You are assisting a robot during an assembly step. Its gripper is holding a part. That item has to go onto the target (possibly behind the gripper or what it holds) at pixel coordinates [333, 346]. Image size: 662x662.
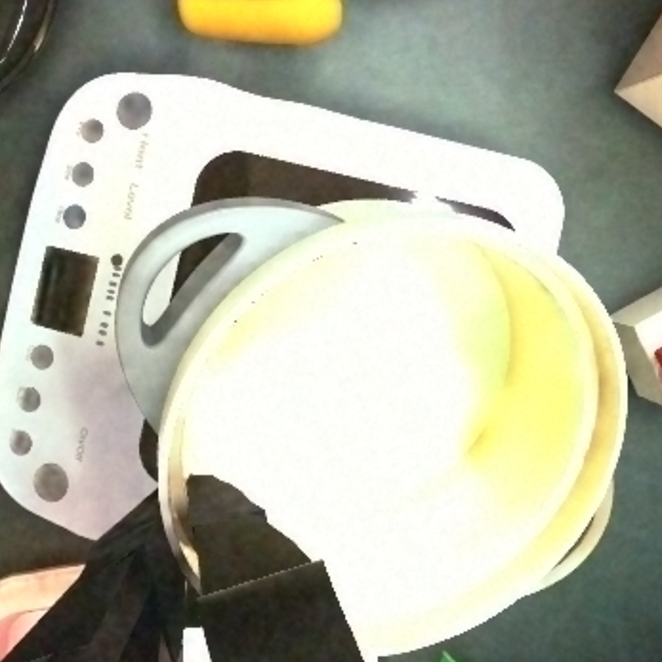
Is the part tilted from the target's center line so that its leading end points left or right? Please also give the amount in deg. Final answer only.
Left, 6°

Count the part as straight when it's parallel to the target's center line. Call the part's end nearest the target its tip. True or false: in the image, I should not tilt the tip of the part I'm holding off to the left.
True

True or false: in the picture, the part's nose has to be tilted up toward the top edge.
False

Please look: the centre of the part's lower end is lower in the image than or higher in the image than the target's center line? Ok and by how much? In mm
Higher, 1 mm

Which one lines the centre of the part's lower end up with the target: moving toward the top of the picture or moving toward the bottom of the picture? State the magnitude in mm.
Down, 1 mm
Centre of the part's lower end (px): (339, 352)
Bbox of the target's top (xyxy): [69, 69, 577, 603]
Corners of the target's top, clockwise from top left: (171, 69), (577, 167), (483, 603), (69, 539)
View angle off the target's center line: 15°
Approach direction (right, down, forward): [-0.11, -0.02, 0.99]
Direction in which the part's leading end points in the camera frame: [-0.21, -0.26, 0.94]
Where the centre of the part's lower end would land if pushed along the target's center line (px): (330, 343)
